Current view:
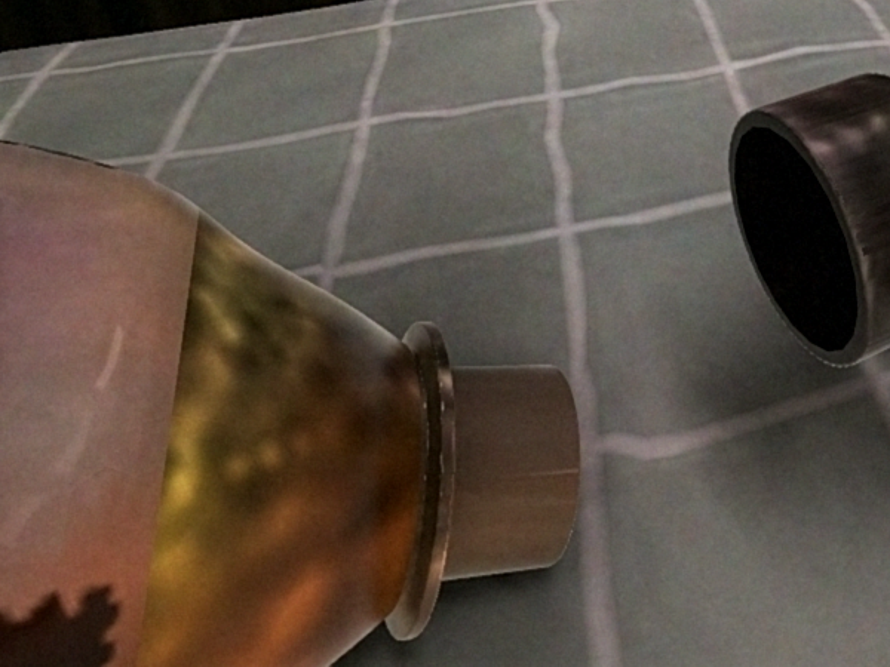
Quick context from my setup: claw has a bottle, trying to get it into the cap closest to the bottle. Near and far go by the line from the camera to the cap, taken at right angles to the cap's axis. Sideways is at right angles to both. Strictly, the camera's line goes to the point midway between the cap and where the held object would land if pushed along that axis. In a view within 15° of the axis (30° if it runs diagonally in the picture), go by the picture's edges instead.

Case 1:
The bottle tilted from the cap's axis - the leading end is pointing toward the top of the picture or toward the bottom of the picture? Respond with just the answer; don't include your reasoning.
Down

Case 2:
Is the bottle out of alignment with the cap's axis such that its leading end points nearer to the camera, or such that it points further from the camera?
Further

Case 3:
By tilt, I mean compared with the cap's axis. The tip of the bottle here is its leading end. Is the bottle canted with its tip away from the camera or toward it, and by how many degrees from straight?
Tip away from the camera, 14°

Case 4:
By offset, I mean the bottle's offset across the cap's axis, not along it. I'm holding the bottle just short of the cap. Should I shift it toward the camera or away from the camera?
I should shift it toward the camera.

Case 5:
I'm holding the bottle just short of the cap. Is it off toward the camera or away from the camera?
It's off away from the camera.

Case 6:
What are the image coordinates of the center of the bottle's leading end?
(548, 462)

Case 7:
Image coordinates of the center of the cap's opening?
(790, 238)

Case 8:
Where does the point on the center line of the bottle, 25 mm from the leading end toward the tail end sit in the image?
(314, 480)

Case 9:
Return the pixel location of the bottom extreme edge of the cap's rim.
(839, 351)

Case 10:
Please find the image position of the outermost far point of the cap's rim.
(754, 260)

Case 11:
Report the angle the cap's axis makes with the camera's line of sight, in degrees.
67°

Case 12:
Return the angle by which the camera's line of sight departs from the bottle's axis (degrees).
71°

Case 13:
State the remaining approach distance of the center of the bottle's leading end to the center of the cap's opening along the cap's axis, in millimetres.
32.2 mm

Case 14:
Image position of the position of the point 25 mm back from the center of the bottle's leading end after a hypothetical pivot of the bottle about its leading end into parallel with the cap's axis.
(322, 566)

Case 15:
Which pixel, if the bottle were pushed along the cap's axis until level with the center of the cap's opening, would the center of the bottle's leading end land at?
(783, 353)

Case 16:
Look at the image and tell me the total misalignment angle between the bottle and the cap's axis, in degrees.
24°
